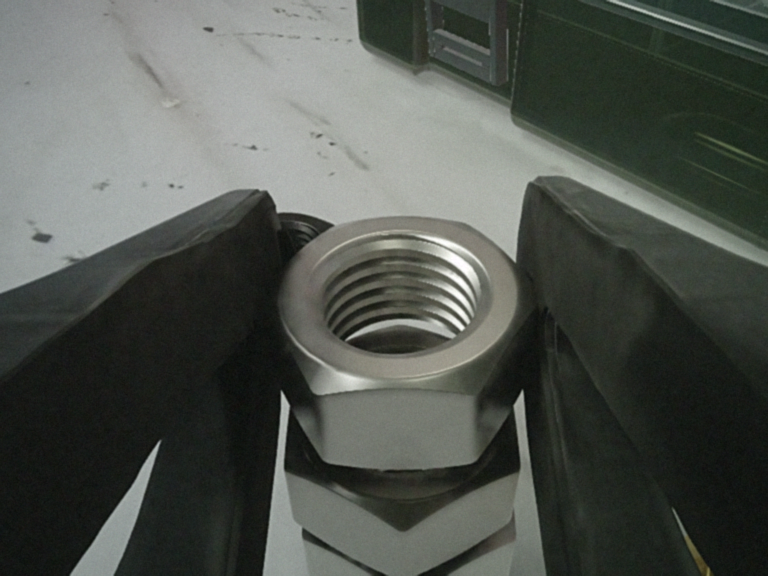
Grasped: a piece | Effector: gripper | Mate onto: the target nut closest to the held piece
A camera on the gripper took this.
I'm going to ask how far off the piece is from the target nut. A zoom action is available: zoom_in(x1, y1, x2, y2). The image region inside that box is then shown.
zoom_in(190, 106, 660, 576)
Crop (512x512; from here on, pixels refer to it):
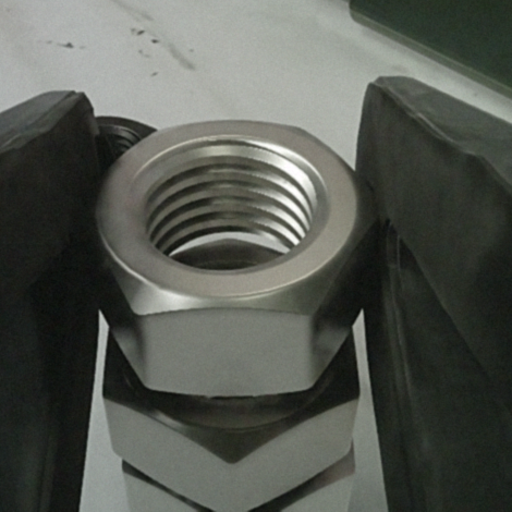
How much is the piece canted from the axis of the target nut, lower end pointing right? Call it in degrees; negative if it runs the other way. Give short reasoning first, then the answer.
Lower end at x=230, y=293
10 mm back along its center line: x=227, y=216
If it were straight, that would be at x=229, y=216
The difference has a component of 2.4 px left
At about 11.63 px/mm, that's 2.4 / 11.63 = 0.2 mm
Its top leans asin(0.2 / 10) = 1° that way, so its lower end points right
Answer: 1
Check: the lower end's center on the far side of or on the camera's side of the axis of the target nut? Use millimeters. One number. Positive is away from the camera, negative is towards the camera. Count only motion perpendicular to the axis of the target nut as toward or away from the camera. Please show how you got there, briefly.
Lower end at x=230, y=293, target nut at x=228, y=325
Gap along the axis ≈ 2.7 mm
Pushed straight on, it lands at x=230, y=312
Its miss has a component of 13.1 px away from the camera
Scale that way ≈ 8.14 px/mm
Offset = 13.1 / 8.14 = 1.6 mm
Answer: 1.6
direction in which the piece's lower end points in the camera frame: [0.04, 0.74, 0.67]
